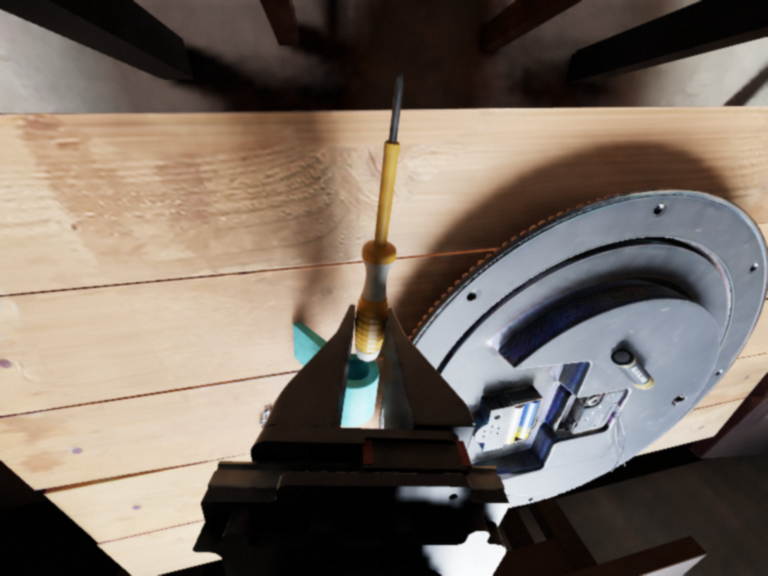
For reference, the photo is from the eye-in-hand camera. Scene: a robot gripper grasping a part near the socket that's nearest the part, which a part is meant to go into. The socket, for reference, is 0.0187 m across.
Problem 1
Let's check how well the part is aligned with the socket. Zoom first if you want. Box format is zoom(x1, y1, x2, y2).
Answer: zoom(260, 220, 420, 380)
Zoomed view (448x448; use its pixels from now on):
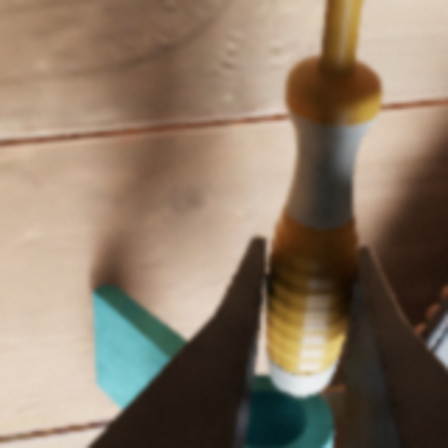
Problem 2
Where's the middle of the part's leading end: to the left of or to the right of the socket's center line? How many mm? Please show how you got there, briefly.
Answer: Leading end at (299, 377), socket at (265, 418)
Gap along the axis ≈ 9.0 mm
Pushed straight in, it lands at (296, 408)
Its miss has a component of 29.4 px right
Scale that way ≈ 4.42 px/mm
Offset = 29.4 / 4.42 = 6.7 mm
=> 6.7 mm right
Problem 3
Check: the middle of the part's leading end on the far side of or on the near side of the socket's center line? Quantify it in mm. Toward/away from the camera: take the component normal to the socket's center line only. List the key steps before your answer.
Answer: Leading end at (299, 377), socket at (265, 418)
Gap along the axis ≈ 9.0 mm
Pushed straight in, it lands at (296, 408)
Its miss has a component of 12.5 px to the far side
Scale that way ≈ 3.09 px/mm
Offset = 12.5 / 3.09 = 4.0 mm
=> 4.0 mm to the far side
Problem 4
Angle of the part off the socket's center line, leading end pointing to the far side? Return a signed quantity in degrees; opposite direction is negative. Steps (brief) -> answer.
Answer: If it were straight, the part would be seen about 51° from end-on
It's seen about 40° from end-on
Its rear end leans 51 - 40 = 11° to the near side, so its leading end points to the far side
=> 11
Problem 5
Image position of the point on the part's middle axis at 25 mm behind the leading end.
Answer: (309, 296)
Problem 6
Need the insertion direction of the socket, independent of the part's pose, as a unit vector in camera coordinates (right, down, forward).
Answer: [-0.11, 0.90, 0.43]
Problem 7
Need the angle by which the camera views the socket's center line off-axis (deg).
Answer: 48
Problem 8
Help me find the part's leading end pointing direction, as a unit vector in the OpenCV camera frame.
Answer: [-0.12, 0.81, 0.58]
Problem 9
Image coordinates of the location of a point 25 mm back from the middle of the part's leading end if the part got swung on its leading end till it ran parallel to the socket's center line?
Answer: (309, 283)
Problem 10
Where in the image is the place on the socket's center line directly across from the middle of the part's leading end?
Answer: (268, 386)
